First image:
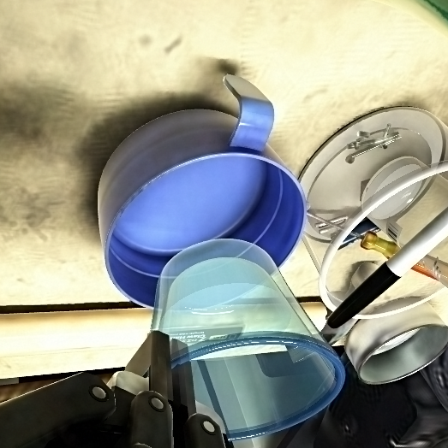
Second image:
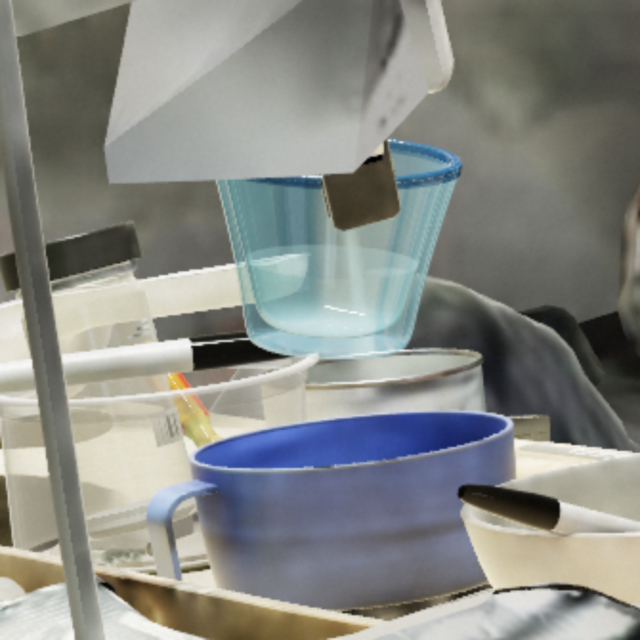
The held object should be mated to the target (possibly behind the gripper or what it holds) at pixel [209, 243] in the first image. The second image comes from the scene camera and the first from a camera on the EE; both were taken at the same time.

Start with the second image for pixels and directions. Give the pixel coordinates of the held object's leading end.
(328, 344)
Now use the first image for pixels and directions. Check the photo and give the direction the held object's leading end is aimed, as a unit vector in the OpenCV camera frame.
[-0.12, -0.79, 0.61]
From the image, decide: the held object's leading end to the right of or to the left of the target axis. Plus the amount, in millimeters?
3.4 mm left
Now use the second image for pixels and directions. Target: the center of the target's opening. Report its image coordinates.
(350, 439)
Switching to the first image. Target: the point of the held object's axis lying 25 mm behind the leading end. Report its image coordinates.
(224, 321)
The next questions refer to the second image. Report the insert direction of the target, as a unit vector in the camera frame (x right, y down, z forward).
[0.11, 0.98, 0.17]
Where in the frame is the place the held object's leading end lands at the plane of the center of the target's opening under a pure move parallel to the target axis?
(339, 447)
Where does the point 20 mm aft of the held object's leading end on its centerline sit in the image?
(330, 283)
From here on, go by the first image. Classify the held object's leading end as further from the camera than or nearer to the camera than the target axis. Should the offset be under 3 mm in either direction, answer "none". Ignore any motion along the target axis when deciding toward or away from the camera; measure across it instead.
nearer
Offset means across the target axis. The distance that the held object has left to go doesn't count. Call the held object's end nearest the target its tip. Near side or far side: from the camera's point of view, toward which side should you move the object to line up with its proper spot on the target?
Far side
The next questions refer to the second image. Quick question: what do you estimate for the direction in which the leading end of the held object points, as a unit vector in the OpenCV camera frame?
[-0.03, 0.97, 0.25]
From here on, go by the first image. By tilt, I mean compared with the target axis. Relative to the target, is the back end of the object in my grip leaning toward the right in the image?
No
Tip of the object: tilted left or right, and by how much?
Right by 9°
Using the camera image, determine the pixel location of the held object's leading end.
(215, 276)
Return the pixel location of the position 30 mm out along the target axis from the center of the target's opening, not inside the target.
(228, 286)
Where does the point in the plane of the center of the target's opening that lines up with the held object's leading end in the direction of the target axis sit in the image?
(194, 227)
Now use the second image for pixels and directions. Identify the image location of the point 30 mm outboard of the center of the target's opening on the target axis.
(341, 348)
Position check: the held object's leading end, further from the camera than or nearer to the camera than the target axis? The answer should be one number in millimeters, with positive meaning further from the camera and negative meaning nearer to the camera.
-14.9
